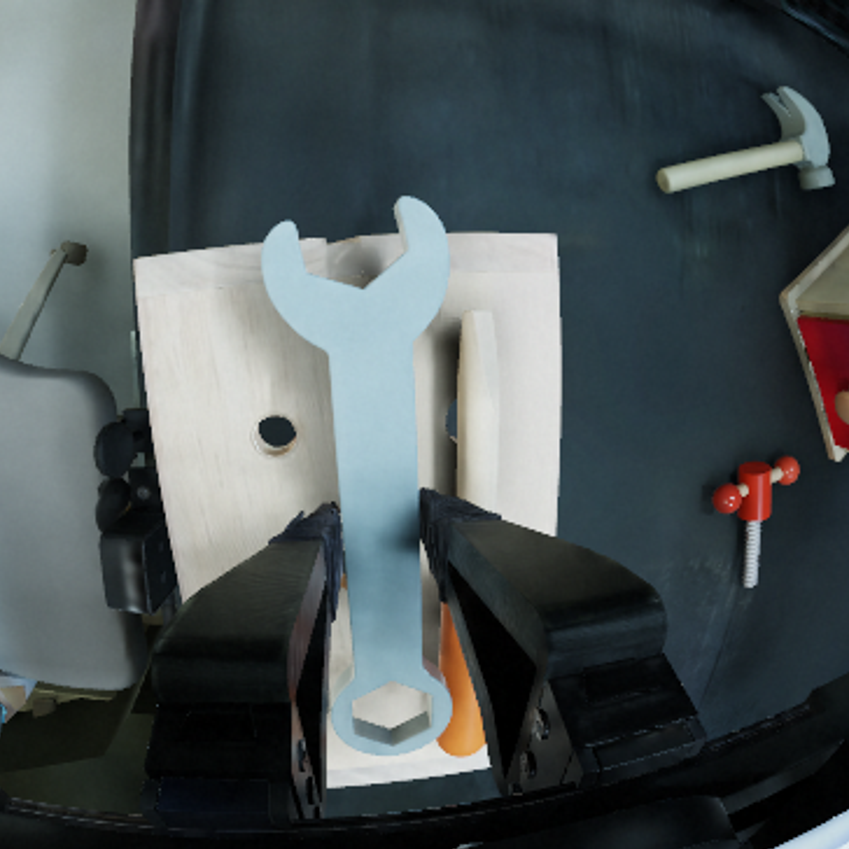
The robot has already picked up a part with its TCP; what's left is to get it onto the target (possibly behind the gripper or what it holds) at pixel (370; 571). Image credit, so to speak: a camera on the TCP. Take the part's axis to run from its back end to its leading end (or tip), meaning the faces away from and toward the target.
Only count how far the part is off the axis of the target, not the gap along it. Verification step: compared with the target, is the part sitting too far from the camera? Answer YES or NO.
NO

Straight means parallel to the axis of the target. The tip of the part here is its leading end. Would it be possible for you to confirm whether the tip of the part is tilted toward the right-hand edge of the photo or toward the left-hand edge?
It is tilted toward the right-hand edge.

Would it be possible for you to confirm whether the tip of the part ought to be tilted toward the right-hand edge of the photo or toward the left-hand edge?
It ought to be tilted toward the left-hand edge.

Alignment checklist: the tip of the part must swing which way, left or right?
left

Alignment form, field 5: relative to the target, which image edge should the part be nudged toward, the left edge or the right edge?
Left edge

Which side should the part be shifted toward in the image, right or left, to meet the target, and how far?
Left, 7 mm

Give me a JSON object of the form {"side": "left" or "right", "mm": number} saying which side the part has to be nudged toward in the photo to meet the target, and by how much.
{"side": "left", "mm": 7}
